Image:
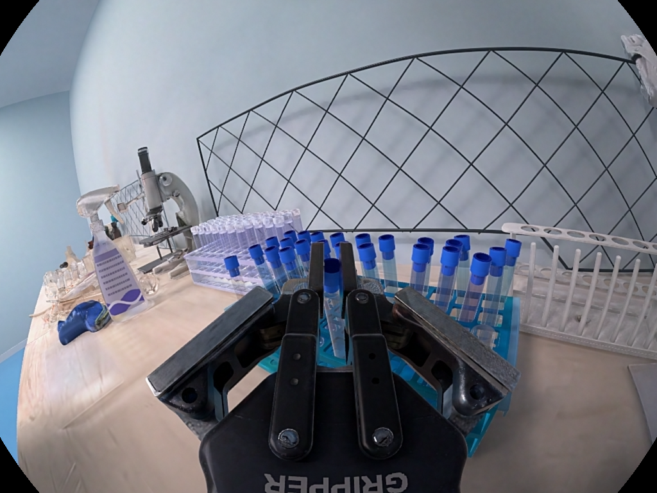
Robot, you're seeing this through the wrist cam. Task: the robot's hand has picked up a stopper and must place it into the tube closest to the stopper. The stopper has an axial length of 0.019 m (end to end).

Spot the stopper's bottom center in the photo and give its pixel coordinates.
(331,288)

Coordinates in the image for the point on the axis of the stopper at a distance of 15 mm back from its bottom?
(331,270)

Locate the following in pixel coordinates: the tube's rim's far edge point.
(330,289)

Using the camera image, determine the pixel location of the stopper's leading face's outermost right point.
(339,287)

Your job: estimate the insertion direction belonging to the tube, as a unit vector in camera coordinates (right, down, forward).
[0.16, 0.93, 0.32]

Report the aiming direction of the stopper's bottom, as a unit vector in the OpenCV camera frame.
[0.00, 0.79, 0.61]

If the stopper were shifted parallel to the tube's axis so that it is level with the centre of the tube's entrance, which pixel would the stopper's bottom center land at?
(332,293)

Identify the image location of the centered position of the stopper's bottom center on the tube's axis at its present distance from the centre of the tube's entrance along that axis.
(330,288)

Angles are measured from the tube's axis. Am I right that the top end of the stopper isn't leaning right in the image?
No

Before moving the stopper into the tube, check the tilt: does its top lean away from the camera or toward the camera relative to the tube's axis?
Toward

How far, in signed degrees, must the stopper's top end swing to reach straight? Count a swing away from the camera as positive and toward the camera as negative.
+20°

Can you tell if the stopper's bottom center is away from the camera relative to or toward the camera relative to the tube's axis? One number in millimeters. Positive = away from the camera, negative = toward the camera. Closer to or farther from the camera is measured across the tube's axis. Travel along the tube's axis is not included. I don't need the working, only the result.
0
